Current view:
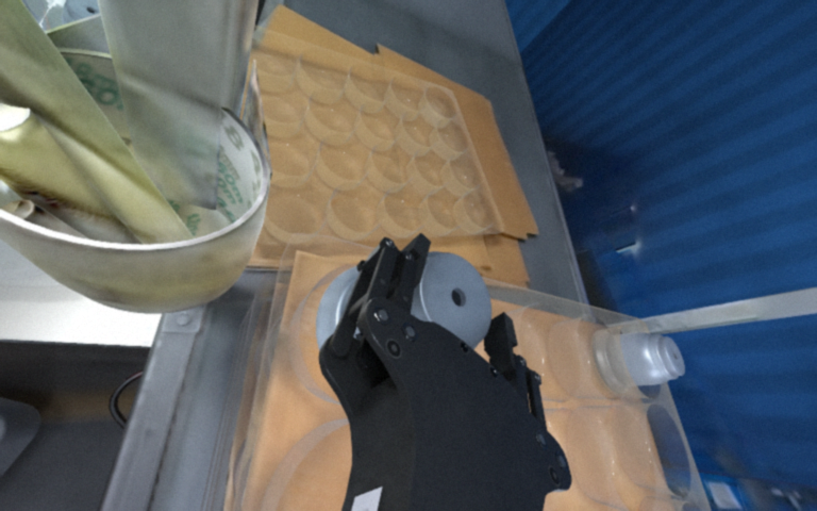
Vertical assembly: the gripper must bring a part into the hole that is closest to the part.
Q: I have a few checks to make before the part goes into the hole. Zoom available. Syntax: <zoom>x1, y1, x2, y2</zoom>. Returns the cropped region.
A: <zoom>240, 221, 530, 511</zoom>
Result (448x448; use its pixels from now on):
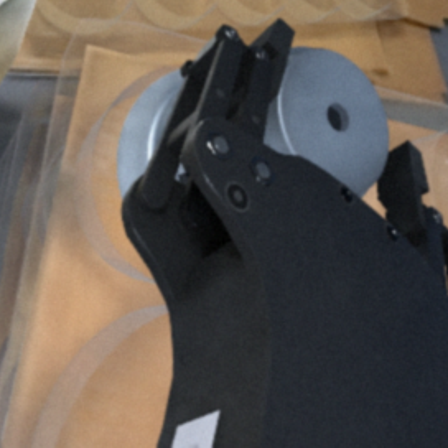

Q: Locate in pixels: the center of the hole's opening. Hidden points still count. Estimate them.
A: (205, 166)

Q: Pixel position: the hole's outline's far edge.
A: (286, 136)

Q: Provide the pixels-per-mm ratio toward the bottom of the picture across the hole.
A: 2.2

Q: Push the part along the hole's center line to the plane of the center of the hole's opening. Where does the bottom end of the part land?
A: (213, 163)

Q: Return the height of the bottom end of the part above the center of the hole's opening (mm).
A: 1.7

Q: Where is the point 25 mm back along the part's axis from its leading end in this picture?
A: (244, 151)

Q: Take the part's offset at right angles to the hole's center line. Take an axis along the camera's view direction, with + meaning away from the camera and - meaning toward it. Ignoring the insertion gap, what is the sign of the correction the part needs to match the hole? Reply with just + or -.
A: -

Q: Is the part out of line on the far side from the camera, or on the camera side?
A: On the far side from the camera, 4.5 mm.

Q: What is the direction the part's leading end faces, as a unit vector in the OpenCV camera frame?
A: [-0.56, 0.36, 0.75]

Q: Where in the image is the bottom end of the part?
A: (215, 162)

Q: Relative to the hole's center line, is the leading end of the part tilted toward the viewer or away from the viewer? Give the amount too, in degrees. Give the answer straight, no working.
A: 1 degree toward

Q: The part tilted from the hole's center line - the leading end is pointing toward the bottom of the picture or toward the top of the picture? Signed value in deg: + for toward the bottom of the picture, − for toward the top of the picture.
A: 0

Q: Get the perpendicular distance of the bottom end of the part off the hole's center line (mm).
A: 4.5
